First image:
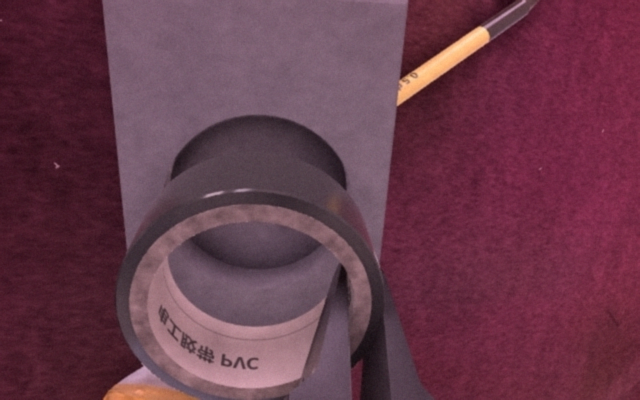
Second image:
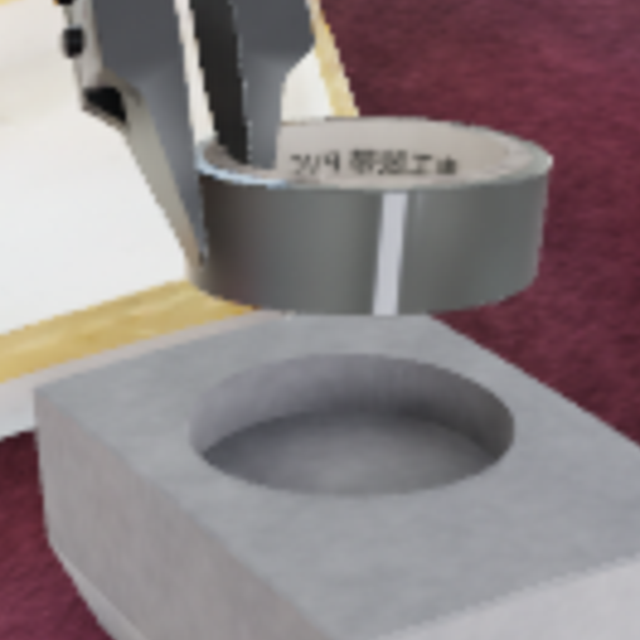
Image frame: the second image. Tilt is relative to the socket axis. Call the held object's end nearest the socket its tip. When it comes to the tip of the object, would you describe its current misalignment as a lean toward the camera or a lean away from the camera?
Toward
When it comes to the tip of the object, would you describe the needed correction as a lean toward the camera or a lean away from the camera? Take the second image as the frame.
Away
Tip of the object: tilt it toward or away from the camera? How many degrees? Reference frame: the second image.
Away, 4°
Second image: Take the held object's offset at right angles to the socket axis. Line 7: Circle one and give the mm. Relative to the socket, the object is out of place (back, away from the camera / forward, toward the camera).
Back, away from the camera, 0.8 mm
